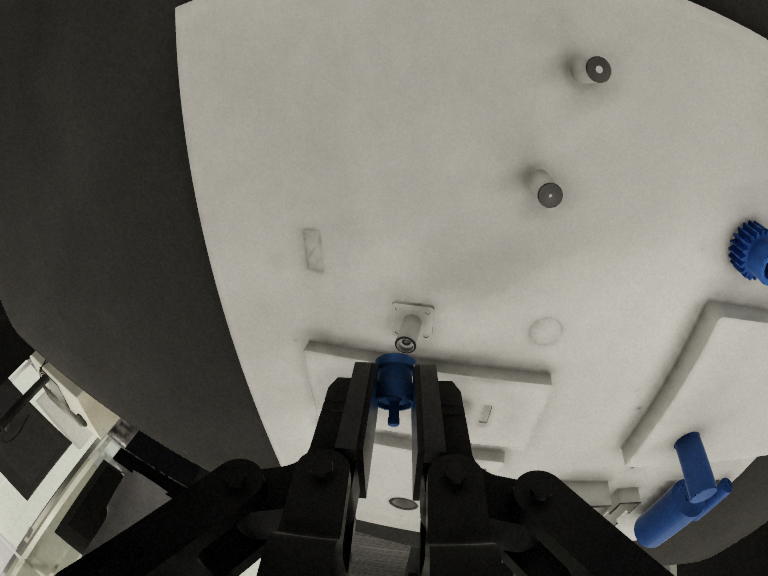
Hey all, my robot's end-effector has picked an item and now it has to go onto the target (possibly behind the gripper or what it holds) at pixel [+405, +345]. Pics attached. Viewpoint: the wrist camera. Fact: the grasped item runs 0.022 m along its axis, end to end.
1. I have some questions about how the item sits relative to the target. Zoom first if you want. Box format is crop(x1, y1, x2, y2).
crop(320, 260, 530, 470)
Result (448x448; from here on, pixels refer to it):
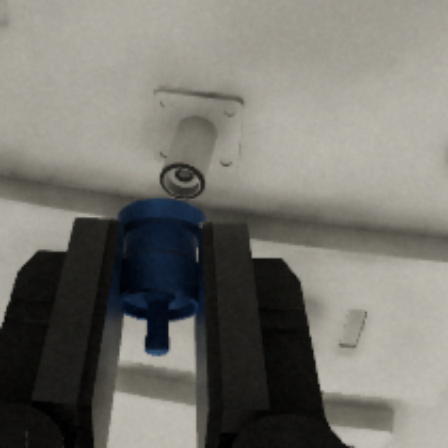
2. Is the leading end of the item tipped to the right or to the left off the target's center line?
Left
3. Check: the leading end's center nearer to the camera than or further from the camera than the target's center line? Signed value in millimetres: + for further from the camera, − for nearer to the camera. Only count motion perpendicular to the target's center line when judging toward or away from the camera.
-7.3
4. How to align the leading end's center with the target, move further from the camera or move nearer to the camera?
Further
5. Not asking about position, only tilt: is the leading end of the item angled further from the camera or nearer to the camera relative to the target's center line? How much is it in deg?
16° nearer
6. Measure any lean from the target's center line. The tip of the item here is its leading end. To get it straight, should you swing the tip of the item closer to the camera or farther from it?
farther
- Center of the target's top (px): [181, 182]
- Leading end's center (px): [161, 218]
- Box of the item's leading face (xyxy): [116, 196, 207, 238]
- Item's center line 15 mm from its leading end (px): [157, 306]
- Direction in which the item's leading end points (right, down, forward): [0.05, -0.76, 0.64]
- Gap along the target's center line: 17.8 mm
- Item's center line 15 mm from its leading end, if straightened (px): [139, 288]
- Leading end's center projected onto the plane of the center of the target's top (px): [183, 150]
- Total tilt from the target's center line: 21°
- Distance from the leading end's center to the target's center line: 7.5 mm
